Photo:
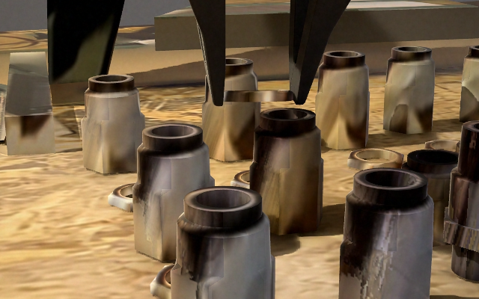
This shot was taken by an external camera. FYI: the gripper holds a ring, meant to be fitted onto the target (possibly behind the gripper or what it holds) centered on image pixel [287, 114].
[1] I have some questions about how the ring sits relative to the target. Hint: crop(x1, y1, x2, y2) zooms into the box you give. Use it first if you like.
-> crop(170, 10, 390, 230)
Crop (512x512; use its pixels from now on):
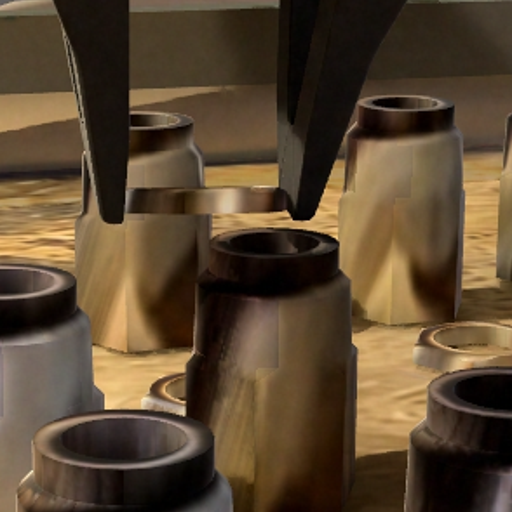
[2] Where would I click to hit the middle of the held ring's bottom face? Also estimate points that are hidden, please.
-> [204, 212]
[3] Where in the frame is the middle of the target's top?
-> [273, 242]
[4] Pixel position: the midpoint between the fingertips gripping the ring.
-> [203, 210]
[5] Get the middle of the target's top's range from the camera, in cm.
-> 32.1 cm
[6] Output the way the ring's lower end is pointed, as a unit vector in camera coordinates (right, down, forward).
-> [0.01, 1.00, 0.08]
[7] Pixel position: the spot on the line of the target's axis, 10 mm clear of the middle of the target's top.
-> [274, 182]
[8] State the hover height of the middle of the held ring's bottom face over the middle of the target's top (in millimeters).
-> 4.1 mm
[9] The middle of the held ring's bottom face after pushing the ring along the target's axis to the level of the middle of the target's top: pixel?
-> [204, 236]
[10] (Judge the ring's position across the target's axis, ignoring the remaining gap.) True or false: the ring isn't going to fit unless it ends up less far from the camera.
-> True
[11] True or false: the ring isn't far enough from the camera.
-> False
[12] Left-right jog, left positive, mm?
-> -11.3 mm
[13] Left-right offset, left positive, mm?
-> 11.3 mm
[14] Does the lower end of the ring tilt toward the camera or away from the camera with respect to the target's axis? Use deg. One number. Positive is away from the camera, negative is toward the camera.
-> -12
